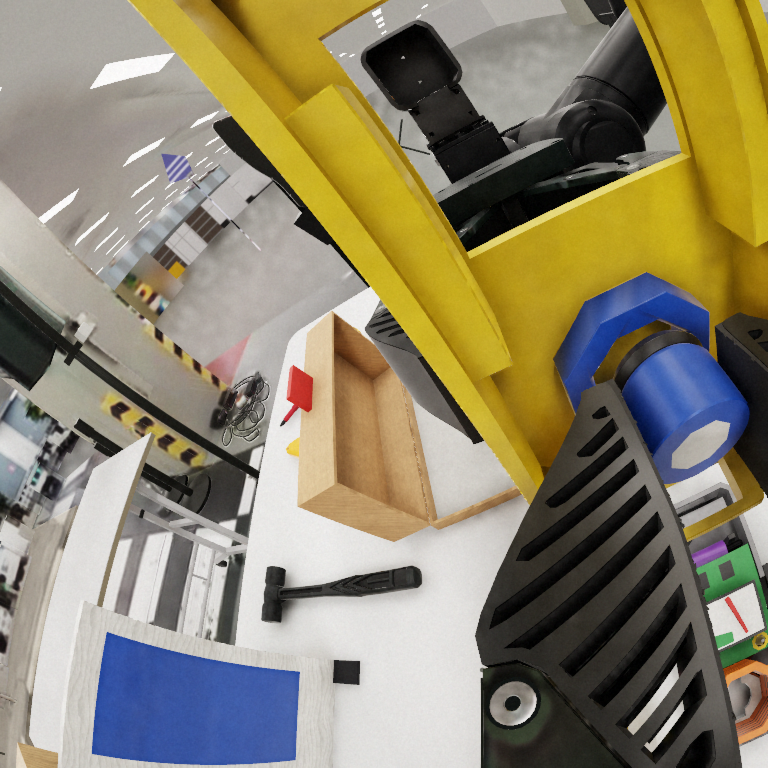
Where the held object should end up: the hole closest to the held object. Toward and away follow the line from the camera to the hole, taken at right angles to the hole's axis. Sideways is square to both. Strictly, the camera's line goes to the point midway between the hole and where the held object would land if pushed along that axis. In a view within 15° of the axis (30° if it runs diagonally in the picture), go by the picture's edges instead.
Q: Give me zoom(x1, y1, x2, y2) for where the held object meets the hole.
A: zoom(480, 230, 750, 500)
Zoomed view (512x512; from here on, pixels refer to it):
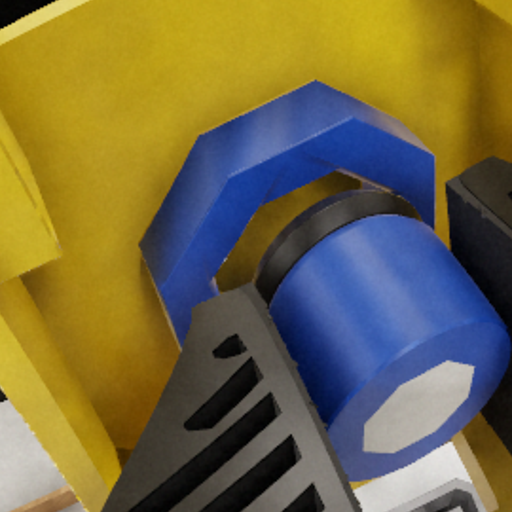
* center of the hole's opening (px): (312, 269)
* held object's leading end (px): (329, 265)
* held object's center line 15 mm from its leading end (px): (397, 372)
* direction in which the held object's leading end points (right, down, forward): [0.01, -0.67, 0.74]
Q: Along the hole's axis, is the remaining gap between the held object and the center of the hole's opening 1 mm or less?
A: no
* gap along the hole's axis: 4.4 mm
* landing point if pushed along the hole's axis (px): (311, 238)
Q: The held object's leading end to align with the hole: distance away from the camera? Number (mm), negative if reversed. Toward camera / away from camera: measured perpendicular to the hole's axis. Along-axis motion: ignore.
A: 4.4
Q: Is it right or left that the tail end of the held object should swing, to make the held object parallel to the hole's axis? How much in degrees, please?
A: 0 degrees
